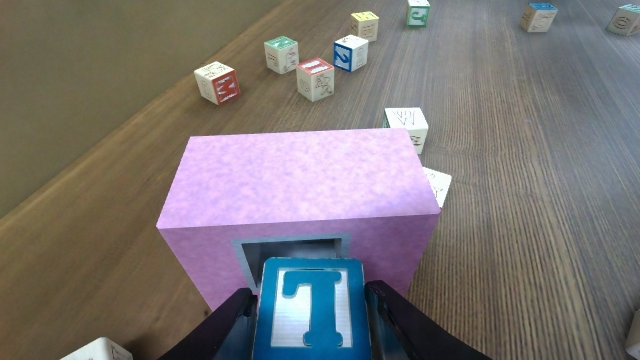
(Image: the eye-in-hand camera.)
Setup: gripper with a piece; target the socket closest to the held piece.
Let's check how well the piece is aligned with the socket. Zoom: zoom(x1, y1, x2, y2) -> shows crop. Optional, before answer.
zoom(200, 90, 470, 360)
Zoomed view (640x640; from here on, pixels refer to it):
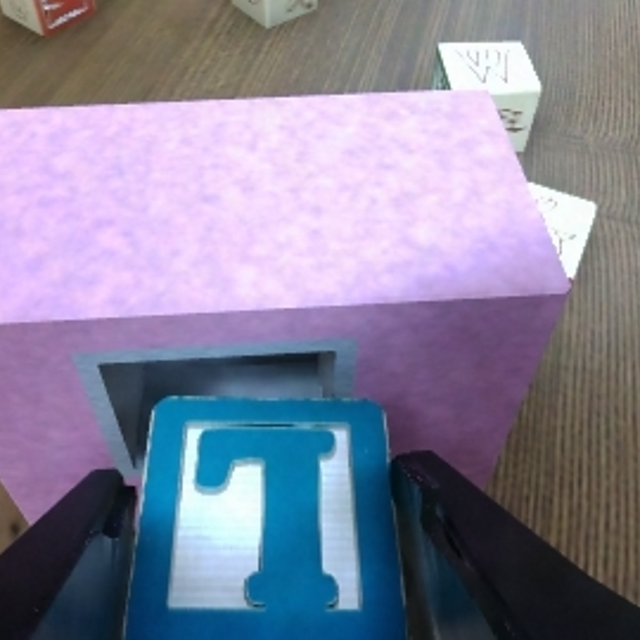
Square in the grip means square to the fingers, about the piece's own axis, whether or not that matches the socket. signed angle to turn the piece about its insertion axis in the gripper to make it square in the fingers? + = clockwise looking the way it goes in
-2°
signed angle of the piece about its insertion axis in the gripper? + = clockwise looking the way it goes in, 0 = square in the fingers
+2°
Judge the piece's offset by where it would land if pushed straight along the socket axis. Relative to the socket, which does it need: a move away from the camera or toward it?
toward
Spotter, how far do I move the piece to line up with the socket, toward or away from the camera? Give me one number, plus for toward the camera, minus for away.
+3.4 mm
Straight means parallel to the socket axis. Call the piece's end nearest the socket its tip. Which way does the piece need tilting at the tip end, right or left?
Left
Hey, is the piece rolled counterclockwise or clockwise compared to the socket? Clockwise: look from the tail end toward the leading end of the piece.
Clockwise
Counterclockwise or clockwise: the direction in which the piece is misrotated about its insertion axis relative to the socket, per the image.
clockwise
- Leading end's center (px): (267, 448)
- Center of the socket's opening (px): (225, 415)
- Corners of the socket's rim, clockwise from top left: (96, 363), (336, 350), (328, 457), (134, 469)
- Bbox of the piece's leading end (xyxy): [155, 394, 382, 491]
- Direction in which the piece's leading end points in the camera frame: [0.00, -0.72, 0.69]
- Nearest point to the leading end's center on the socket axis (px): (225, 438)
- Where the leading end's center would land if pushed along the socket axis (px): (266, 425)
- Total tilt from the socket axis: 3 degrees
